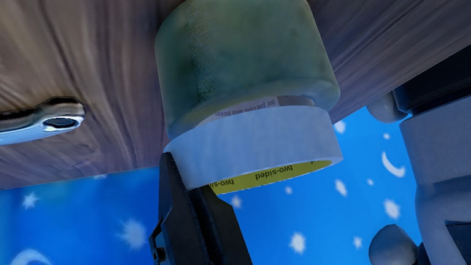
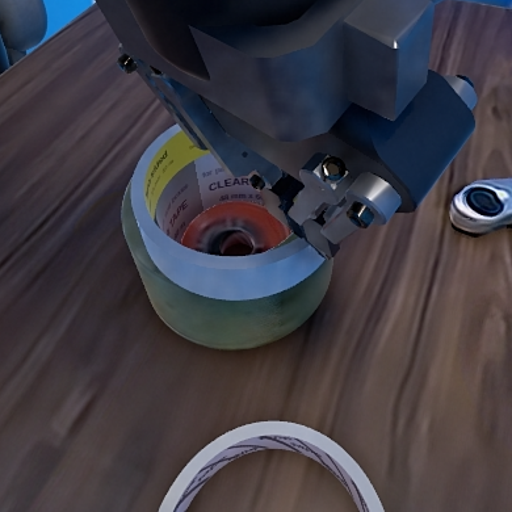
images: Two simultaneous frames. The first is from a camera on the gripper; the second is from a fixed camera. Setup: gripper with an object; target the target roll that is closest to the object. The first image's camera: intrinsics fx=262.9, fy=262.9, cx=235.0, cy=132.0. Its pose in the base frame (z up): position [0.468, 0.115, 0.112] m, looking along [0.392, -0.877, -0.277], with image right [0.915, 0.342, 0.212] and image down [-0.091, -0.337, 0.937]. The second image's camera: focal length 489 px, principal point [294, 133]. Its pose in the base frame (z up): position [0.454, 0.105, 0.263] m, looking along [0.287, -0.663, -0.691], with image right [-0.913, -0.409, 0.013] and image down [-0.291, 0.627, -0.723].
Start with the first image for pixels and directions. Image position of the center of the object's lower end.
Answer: [246, 140]
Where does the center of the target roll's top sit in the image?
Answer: [253, 123]
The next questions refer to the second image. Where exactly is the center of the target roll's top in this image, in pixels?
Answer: [232, 192]
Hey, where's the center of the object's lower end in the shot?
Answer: [243, 207]
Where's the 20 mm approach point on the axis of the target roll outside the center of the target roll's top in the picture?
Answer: [229, 166]
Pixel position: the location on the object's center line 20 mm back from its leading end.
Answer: [240, 180]
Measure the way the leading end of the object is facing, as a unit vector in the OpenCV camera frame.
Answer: [-0.01, 0.72, 0.69]
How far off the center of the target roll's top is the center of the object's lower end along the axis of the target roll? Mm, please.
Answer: 15.9 mm
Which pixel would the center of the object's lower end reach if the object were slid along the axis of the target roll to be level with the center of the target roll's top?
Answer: [244, 227]
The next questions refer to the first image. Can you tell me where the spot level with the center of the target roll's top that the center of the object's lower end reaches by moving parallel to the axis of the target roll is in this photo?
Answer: [240, 115]
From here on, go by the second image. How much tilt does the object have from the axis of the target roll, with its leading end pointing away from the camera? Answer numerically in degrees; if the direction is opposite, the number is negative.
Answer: 0
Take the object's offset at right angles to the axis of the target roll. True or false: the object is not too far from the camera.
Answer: True
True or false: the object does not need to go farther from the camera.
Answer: False
